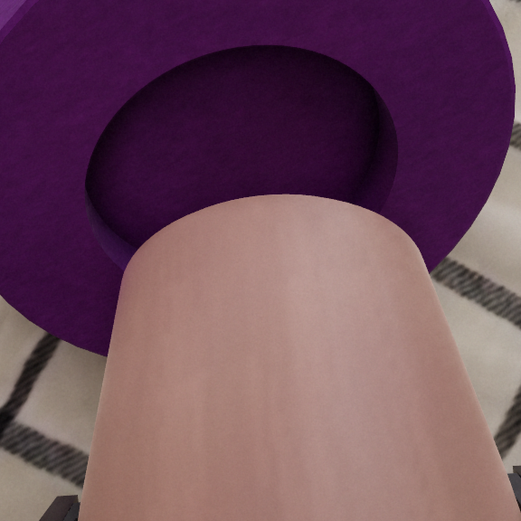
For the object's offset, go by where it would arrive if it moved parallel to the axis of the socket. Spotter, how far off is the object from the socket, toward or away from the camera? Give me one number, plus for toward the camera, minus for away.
-14.0 mm
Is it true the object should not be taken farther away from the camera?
Yes
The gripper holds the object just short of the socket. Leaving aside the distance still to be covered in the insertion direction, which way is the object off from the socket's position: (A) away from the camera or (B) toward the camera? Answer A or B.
A
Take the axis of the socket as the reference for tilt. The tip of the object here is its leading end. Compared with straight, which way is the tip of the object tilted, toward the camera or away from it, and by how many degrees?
Toward the camera, 6°
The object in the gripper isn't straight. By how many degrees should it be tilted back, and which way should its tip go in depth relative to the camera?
6°, tip away from the camera
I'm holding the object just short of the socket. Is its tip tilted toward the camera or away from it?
Toward the camera.
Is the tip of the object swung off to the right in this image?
Yes.
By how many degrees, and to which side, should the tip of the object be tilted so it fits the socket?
11° to the left
